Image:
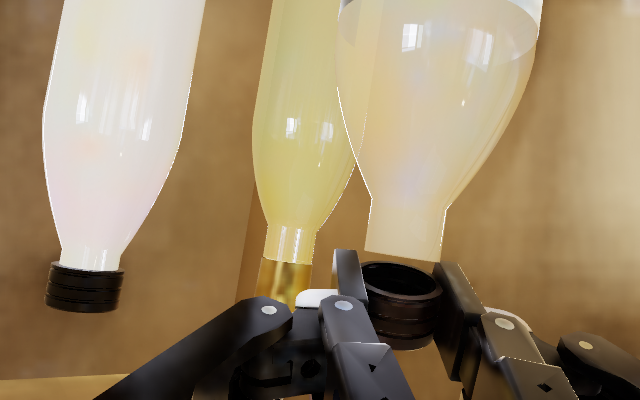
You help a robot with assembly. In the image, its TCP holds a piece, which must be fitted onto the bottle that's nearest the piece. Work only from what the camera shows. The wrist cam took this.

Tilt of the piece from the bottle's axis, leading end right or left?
right
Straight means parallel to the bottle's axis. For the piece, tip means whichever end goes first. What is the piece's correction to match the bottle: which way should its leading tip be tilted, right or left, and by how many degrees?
Left, 2 degrees
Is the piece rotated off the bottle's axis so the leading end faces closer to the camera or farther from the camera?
closer
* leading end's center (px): [397, 277]
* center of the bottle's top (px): [401, 256]
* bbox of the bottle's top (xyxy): [364, 250, 439, 262]
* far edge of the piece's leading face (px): [400, 262]
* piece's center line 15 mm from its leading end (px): [390, 319]
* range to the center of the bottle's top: 16.6 cm
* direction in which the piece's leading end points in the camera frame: [0.12, -0.96, -0.26]
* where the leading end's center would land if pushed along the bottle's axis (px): [400, 256]
